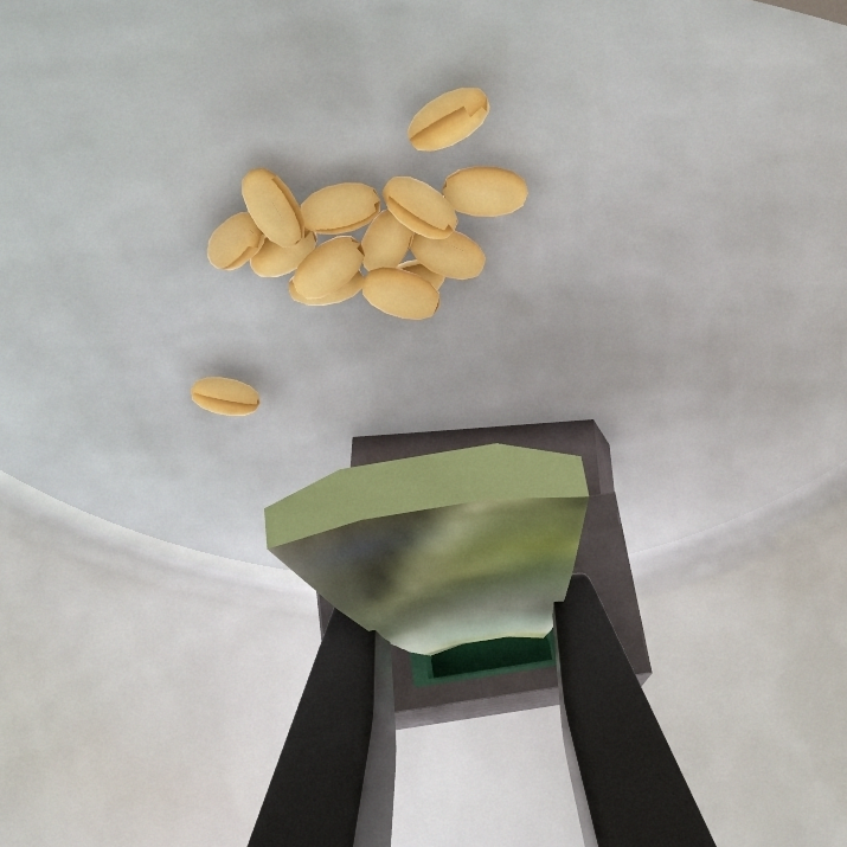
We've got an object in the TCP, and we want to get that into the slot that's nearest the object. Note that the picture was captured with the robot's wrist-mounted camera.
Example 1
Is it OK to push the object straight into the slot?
No. Swing the object's rear end 2° up in the image, pivoting on its leading end. Then push it straight in.
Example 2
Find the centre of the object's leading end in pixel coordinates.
(484, 630)
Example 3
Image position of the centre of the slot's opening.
(487, 642)
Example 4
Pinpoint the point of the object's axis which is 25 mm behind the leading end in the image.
(475, 607)
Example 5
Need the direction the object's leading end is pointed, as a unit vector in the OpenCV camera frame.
[0.08, 0.29, 0.95]
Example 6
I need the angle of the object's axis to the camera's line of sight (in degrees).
7°
